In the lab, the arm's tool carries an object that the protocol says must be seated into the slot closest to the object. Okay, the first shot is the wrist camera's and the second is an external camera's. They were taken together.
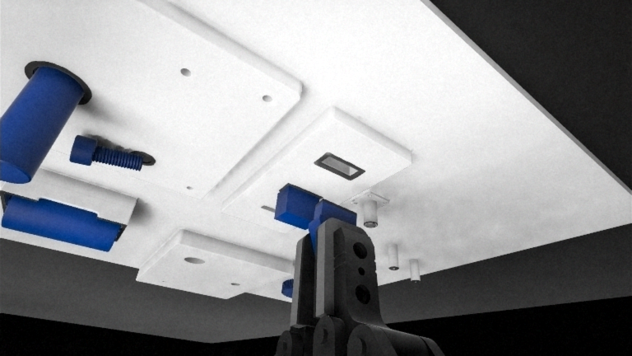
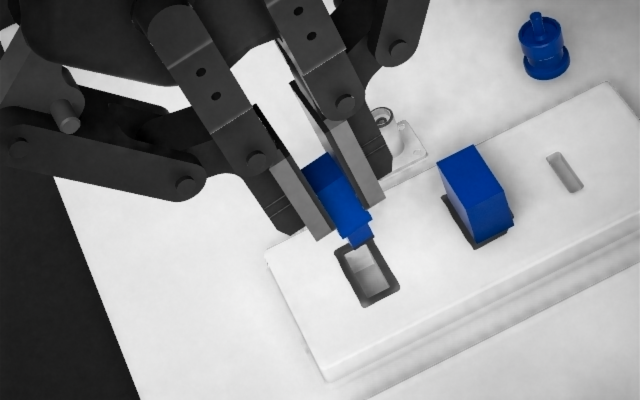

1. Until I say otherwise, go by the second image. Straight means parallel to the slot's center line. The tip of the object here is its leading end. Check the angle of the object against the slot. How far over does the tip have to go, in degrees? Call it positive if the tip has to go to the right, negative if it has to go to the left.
-3°

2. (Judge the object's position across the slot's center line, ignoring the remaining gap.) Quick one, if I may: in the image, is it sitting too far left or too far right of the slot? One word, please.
right

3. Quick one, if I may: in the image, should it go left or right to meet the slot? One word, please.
left

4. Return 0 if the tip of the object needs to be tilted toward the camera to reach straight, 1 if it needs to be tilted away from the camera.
0

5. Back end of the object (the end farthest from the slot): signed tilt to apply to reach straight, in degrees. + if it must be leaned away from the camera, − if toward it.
6°

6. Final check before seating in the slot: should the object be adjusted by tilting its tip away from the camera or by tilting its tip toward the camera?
It should be adjusted by tilting its tip 6° toward the camera.

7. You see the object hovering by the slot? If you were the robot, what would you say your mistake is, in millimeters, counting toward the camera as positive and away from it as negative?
+1 mm

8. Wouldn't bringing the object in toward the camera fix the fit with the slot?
No

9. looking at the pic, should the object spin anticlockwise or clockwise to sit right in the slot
clockwise

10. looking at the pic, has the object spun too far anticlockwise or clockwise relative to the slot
anticlockwise

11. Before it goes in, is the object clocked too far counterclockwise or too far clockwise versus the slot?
counterclockwise
